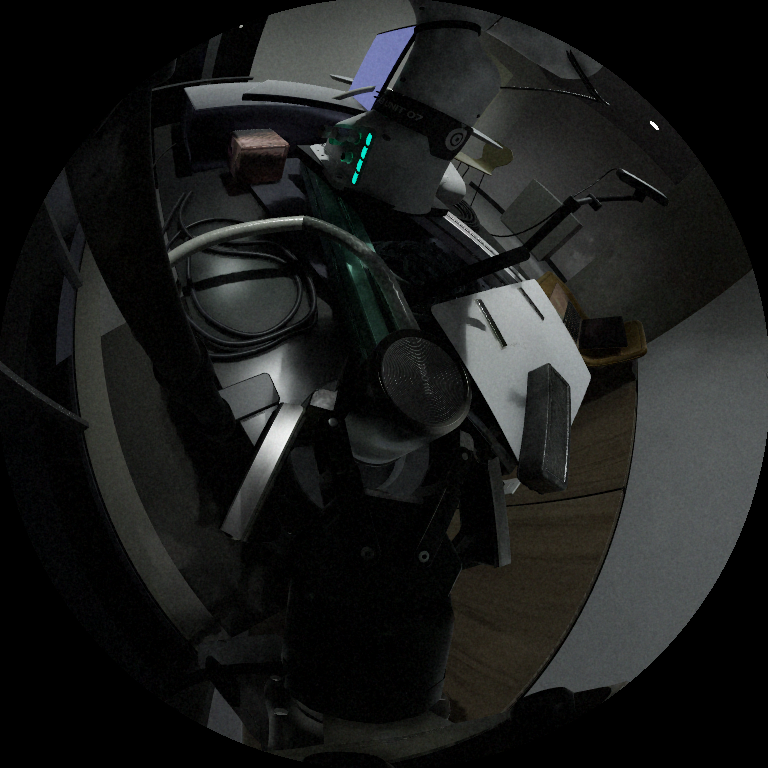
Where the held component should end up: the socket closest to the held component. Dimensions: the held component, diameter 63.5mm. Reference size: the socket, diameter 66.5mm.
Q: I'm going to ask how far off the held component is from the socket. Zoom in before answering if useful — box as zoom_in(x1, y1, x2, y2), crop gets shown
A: zoom_in(260, 290, 490, 520)
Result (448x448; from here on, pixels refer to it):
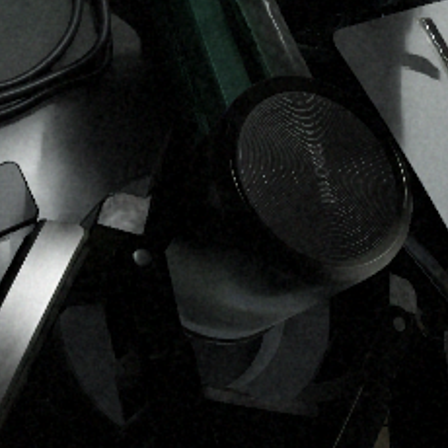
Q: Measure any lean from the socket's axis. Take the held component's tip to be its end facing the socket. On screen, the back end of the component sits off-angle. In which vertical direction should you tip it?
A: Down
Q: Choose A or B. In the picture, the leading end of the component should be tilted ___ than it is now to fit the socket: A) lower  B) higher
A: B
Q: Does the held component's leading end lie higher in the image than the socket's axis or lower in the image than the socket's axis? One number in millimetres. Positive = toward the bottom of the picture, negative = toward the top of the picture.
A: -15.4
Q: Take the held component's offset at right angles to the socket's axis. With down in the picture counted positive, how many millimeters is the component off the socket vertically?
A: -15.4 mm
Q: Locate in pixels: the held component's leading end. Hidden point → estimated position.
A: (220, 255)
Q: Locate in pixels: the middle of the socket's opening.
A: (204, 304)
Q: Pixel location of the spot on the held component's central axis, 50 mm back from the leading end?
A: (287, 200)
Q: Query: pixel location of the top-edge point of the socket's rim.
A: (206, 220)
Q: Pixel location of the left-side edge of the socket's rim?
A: (115, 295)
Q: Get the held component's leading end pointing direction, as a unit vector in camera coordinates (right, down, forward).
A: [-0.40, 0.41, 0.82]
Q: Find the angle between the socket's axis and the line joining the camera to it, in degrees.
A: 22°
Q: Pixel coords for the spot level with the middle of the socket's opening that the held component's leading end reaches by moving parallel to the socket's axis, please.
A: (207, 264)
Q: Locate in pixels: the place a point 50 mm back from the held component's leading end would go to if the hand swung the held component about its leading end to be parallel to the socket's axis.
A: (286, 206)
